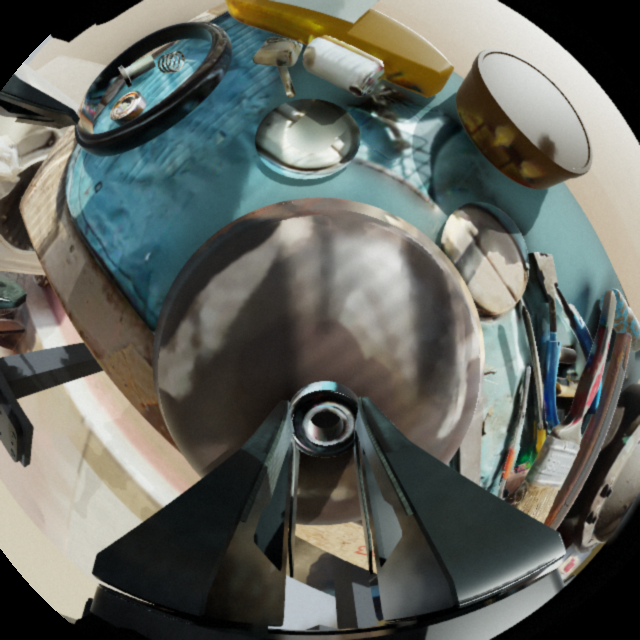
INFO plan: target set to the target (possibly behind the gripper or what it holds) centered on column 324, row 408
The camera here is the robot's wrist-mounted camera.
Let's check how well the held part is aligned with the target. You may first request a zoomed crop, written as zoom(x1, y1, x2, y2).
zoom(140, 190, 520, 570)
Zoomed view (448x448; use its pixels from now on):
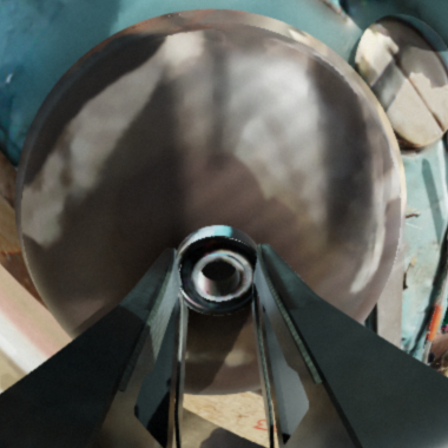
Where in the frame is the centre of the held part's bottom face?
(218, 265)
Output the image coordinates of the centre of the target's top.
(217, 257)
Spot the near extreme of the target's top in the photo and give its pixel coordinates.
(207, 139)
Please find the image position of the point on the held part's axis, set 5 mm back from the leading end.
(218, 272)
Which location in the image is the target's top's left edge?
(104, 261)
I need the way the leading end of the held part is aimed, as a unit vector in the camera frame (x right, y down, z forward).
[-0.01, -0.14, 0.99]
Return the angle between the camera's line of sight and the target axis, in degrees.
22°
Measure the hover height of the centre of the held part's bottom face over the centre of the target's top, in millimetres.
4 mm
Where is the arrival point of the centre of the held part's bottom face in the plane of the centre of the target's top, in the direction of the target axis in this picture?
(217, 260)
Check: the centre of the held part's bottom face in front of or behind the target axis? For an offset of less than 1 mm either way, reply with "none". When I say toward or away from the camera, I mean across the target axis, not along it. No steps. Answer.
behind
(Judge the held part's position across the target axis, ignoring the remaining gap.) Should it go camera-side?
Yes.
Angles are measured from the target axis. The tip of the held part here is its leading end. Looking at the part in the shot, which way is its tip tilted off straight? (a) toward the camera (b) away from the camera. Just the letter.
a
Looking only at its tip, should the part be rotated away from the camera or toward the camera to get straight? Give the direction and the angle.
Away from the camera, 5°
